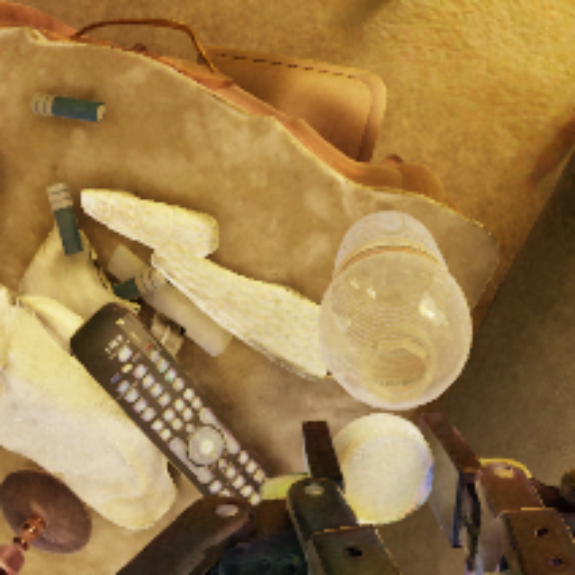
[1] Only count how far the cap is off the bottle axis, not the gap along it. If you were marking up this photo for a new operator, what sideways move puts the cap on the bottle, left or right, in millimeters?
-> Right, 7.2 mm
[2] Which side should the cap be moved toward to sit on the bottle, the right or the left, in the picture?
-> right
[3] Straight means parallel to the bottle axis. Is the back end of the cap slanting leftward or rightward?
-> It slants rightward.
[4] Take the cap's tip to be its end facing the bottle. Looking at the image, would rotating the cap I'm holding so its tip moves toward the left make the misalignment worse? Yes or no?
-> Yes
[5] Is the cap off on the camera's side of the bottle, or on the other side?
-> the other side
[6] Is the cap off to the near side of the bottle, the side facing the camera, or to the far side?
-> far
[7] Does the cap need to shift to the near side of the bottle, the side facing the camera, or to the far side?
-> near
